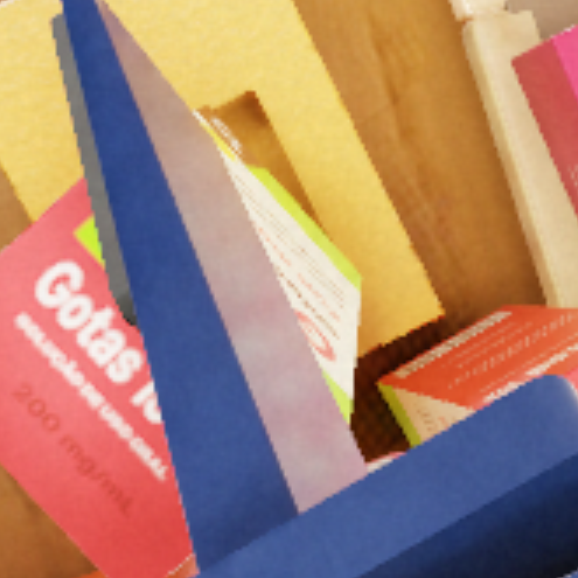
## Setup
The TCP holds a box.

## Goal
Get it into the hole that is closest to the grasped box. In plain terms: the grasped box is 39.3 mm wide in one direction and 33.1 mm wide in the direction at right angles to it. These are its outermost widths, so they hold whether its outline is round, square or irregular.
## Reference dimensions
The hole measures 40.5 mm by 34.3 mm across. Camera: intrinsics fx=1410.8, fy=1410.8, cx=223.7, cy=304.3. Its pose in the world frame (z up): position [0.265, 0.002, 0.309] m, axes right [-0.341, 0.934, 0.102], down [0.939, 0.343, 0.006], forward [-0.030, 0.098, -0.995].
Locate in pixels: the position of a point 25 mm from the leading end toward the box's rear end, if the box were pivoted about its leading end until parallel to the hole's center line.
[211, 295]
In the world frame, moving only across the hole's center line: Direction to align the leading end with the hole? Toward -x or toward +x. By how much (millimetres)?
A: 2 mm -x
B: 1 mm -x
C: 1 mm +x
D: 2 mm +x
A
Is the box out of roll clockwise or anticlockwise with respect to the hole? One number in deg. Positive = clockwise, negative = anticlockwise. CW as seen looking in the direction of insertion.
-16
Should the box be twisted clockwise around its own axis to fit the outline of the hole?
yes
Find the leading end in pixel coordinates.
[213, 254]
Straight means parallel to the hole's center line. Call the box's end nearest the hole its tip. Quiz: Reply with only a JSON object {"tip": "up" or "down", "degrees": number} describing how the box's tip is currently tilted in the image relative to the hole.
{"tip": "down", "degrees": 5}
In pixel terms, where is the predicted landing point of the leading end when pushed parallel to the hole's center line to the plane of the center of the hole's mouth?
[213, 245]
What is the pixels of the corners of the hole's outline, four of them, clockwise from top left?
[75, 179], [253, 88], [357, 293], [184, 377]
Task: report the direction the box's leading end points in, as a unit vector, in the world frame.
[-0.26, 0.13, -0.96]
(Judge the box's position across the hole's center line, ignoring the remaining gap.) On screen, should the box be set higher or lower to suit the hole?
higher
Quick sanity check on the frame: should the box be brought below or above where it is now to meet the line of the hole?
Above
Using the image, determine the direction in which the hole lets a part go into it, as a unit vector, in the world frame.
[-0.30, 0.00, -0.95]
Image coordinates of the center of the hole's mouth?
[217, 237]
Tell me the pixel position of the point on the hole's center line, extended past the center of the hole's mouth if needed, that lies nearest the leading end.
[217, 246]
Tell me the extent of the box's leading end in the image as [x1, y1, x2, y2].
[65, 102, 363, 400]
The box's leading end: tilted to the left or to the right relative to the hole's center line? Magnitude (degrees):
right, 6°
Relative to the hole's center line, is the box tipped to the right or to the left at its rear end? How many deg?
left, 6°
